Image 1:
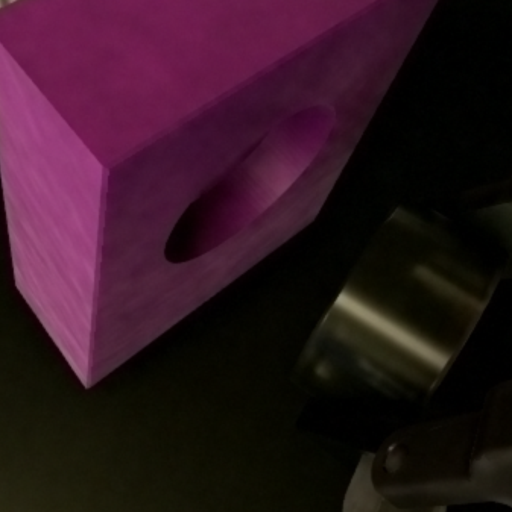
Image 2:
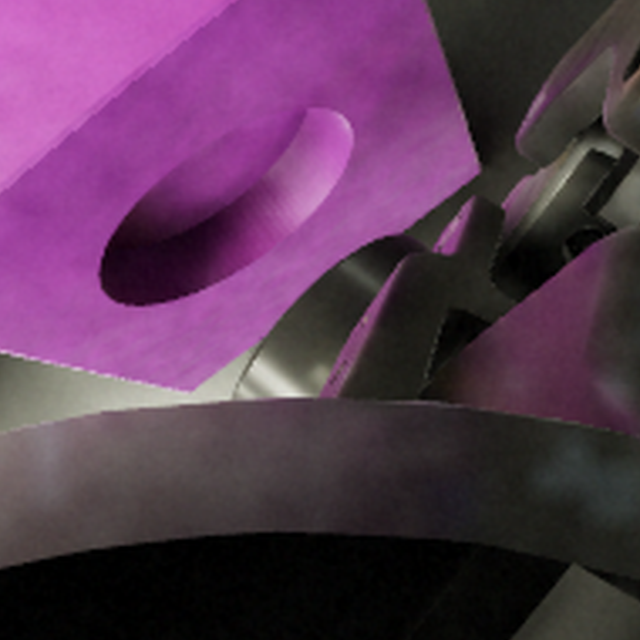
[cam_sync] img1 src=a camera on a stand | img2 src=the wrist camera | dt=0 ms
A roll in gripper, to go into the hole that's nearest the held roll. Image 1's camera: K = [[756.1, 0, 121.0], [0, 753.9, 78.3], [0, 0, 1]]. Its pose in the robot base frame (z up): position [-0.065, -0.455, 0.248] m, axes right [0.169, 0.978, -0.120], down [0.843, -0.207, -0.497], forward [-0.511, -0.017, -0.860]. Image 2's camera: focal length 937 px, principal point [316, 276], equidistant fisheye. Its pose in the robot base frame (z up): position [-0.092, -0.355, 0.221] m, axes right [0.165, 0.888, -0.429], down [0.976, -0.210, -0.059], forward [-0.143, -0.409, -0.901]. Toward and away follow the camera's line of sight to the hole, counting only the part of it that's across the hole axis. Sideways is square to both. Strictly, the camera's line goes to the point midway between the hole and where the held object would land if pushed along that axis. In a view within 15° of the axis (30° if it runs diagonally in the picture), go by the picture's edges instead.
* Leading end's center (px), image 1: [347, 285]
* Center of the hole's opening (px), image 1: [252, 186]
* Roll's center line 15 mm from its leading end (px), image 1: [412, 328]
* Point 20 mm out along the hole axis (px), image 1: [313, 251]
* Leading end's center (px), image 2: [326, 347]
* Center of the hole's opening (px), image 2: [230, 213]
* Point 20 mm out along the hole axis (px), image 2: [291, 302]
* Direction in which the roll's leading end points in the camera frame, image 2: [-0.70, -0.59, 0.41]
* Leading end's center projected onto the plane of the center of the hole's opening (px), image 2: [232, 212]
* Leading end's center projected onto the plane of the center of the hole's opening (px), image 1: [253, 186]
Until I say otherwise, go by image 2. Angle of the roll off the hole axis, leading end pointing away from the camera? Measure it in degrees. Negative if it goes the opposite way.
7
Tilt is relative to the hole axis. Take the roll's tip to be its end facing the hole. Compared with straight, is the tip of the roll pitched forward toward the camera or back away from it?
The tip is pitched back away from the camera.
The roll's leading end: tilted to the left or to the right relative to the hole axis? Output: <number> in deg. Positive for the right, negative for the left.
-13
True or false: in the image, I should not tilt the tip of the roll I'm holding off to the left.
True
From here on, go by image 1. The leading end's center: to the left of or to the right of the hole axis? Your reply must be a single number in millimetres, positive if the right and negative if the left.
0.2
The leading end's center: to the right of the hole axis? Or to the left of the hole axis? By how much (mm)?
Right, 0.2 mm
